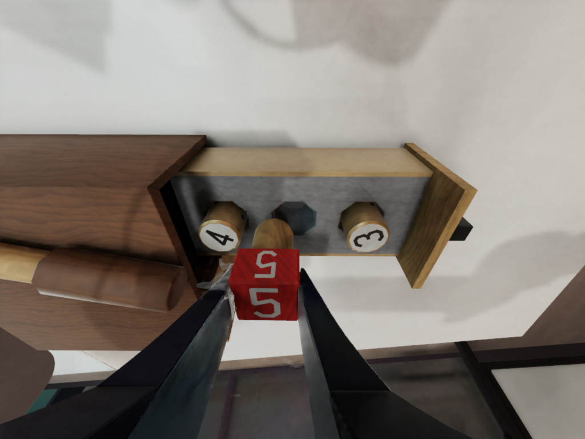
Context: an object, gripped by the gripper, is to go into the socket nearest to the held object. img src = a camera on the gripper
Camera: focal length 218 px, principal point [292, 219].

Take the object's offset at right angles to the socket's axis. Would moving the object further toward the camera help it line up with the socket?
Yes

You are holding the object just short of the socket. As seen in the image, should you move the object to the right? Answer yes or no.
Yes
